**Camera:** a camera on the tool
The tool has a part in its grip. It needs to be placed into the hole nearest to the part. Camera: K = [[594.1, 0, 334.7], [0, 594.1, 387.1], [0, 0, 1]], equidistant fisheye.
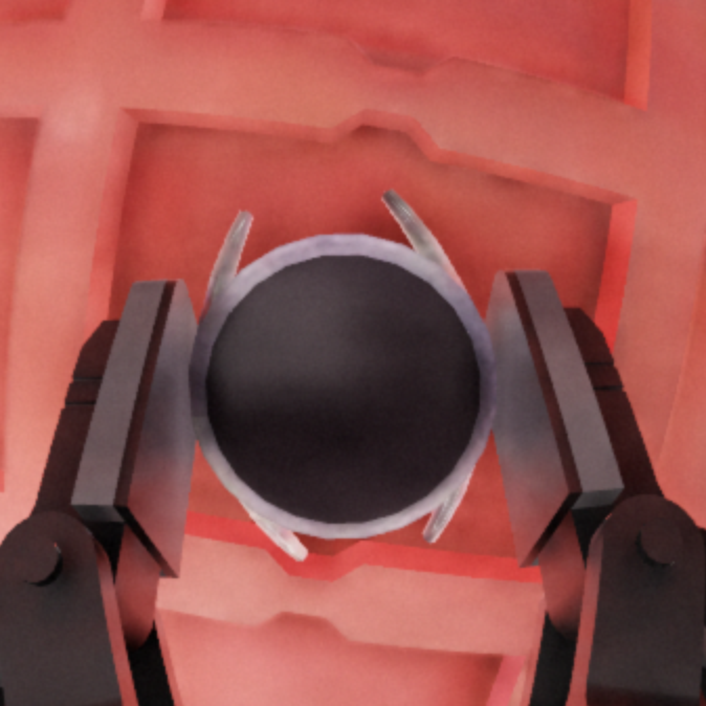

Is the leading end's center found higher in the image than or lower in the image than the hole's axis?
Lower
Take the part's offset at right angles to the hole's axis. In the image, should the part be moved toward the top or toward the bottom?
Top
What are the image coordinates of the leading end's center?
(342, 382)
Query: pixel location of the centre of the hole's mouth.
(348, 355)
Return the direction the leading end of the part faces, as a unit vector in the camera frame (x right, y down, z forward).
[-0.01, -0.19, 0.98]
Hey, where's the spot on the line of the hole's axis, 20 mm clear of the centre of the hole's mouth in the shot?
(351, 374)
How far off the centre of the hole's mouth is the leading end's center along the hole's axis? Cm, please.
Unclear from nearly end-on: roughly 0.00 to 1.10 cm. A look from the side would settle it.
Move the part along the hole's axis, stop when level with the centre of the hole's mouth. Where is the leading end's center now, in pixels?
(342, 380)
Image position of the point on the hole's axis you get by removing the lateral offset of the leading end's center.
(349, 356)
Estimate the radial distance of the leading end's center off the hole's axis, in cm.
0.42
